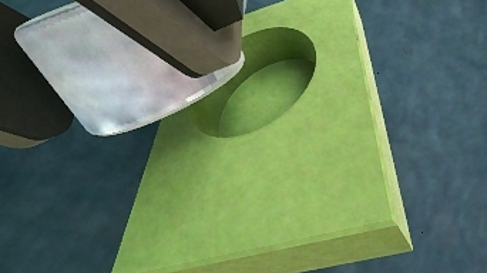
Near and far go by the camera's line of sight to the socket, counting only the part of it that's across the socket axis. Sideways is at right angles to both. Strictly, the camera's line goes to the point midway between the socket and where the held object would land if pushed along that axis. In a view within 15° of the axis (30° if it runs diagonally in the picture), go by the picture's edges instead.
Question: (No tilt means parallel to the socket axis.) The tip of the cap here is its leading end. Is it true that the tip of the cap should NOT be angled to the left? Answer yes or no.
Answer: yes
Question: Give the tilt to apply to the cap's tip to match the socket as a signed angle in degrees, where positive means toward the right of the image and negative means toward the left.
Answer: +15°
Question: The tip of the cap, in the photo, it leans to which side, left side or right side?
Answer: left
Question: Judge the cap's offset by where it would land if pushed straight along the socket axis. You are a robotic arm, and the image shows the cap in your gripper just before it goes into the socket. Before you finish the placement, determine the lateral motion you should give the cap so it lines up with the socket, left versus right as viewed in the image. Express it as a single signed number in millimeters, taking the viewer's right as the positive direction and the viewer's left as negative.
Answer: +15 mm
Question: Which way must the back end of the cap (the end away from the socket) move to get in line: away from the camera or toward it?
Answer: Toward it
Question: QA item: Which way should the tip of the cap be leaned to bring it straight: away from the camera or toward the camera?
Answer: The tip should be leaned 20° away from the camera.
